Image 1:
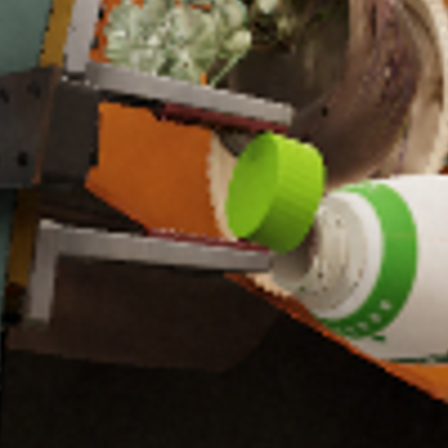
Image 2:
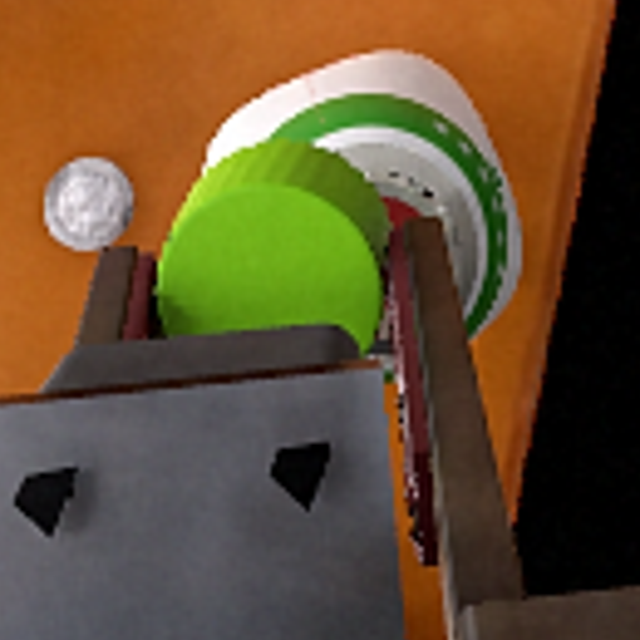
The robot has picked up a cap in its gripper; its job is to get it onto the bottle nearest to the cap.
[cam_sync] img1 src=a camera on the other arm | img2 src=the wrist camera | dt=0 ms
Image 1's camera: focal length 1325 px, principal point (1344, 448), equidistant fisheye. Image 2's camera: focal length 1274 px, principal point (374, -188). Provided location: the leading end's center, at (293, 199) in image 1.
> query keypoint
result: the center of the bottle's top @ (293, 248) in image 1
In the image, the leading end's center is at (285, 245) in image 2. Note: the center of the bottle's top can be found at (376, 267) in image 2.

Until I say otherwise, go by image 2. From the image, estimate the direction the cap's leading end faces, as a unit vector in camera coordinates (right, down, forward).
[0.06, -0.07, 1.00]
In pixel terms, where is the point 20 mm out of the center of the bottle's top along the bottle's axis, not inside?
(382, 290)
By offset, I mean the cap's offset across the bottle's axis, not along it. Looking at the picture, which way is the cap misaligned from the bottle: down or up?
Up
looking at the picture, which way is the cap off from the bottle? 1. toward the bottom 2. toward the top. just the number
2
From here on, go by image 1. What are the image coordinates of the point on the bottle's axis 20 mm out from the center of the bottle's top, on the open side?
(250, 240)
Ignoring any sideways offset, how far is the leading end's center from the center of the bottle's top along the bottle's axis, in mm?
8 mm
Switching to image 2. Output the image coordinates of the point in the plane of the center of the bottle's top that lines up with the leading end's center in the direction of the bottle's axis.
(287, 238)
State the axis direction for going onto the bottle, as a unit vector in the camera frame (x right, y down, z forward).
[-0.04, 0.19, 0.98]
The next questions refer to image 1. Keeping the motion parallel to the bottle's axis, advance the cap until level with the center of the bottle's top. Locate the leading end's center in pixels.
(311, 203)
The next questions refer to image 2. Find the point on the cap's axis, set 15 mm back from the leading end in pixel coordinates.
(270, 291)
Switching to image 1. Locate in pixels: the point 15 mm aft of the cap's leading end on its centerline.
(254, 186)
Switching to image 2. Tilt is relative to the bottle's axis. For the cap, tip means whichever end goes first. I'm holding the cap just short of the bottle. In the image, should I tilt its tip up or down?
Down
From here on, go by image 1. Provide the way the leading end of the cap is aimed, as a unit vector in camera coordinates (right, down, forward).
[0.19, 0.12, 0.97]
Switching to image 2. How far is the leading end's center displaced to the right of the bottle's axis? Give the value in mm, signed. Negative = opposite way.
-13
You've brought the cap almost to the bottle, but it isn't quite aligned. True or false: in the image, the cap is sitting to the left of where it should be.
True
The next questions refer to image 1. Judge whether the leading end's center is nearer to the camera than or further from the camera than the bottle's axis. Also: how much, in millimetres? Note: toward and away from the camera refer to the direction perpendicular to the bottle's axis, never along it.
Nearer, 4 mm
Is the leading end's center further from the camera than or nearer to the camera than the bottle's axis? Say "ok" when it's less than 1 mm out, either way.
Nearer
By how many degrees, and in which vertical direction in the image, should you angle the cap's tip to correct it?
6° up
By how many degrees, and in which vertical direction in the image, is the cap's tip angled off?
6° down
